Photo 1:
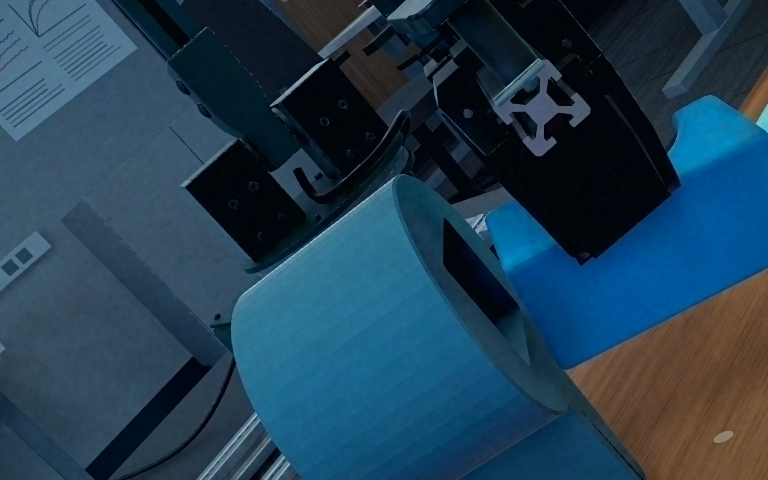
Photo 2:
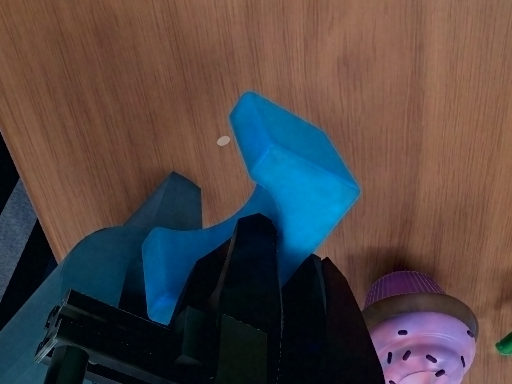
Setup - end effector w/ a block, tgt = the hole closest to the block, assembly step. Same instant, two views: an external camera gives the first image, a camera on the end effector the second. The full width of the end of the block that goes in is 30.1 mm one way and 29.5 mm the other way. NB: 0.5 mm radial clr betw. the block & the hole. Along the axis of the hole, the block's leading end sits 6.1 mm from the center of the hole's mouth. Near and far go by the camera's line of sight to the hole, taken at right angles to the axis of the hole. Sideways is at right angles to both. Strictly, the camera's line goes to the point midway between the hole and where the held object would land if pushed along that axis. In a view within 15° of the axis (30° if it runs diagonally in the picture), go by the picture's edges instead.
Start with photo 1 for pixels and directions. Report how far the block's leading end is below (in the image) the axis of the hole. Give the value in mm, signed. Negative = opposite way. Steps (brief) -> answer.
Leading end at x=520, y=292, hole at x=485, y=288
Gap along the axis ≈ 6.1 mm
Pushed straight in, it lands at x=498, y=307
Its miss has a component of 23.4 px toward the bottom of the picture
Scale that way ≈ 4.39 px/mm
Offset = 23.4 / 4.39 = 5.3 mm
Answer: 5.3

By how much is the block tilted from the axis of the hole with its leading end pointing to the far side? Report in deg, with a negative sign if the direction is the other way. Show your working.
If it were straight, the block would be seen about 79° from end-on
It's seen about 87° from end-on
Its tail end leans 87 - 79 = 8° to the far side, so its leading end points to the near side
Answer: -8

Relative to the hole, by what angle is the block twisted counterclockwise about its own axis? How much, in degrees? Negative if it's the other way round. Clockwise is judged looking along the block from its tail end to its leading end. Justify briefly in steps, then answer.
Across its leading end, its midline runs from x=491, y=241 to x=547, y=340
Matched to the hole, that would run from x=490, y=237 to x=549, y=344
So it's rolled about 8° counterclockwise
Answer: 8

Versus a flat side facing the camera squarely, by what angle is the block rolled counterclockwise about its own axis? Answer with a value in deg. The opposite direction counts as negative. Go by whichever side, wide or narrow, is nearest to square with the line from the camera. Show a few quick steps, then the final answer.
Across its leading end, its midline runs from x=491, y=241 to x=547, y=340
Square to the camera, that would run from x=489, y=233 to x=551, y=351
So it's rolled about 31° counterclockwise
Answer: 31

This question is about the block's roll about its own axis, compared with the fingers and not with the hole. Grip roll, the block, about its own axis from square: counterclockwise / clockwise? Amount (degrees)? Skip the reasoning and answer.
7° counterclockwise

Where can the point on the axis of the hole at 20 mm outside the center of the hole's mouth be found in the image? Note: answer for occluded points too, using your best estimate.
x=556, y=238

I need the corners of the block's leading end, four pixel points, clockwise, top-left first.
x=481, y=214, x=534, y=308, x=562, y=375, x=502, y=272

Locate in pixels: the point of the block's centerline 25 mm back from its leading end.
x=621, y=241

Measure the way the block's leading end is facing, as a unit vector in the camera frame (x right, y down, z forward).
[-0.87, 0.46, 0.17]

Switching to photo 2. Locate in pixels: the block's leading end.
x=186, y=297

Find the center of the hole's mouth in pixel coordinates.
x=166, y=319

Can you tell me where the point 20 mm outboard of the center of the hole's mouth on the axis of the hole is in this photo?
x=209, y=281

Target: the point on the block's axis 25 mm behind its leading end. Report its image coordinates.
x=234, y=235

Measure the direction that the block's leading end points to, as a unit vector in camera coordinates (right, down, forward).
[-0.57, 0.74, 0.36]

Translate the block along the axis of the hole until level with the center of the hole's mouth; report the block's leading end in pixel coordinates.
x=174, y=308
